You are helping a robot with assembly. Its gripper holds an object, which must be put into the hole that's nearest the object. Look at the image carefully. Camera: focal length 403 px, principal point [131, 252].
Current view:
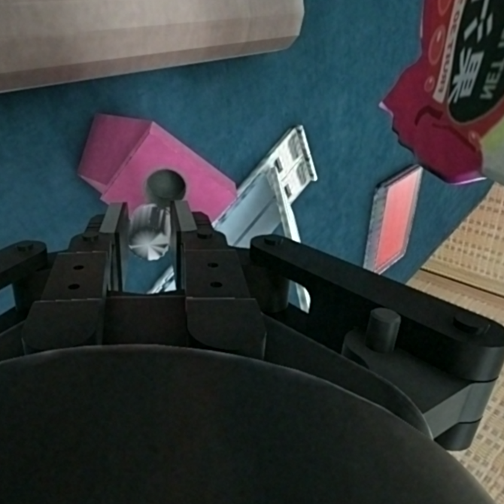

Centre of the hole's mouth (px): [165, 188]
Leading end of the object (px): [151, 221]
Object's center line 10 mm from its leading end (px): [149, 233]
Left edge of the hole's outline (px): [144, 185]
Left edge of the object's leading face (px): [131, 217]
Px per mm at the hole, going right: 2.1
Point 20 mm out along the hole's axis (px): [162, 207]
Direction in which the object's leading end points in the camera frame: [0.12, -0.56, 0.82]
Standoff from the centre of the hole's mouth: 2.8 cm
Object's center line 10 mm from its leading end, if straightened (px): [149, 233]
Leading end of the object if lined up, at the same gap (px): [160, 216]
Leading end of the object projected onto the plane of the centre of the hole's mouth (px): [157, 192]
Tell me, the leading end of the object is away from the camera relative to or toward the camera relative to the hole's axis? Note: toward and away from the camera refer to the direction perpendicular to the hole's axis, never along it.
Away
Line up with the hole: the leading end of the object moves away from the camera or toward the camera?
Toward
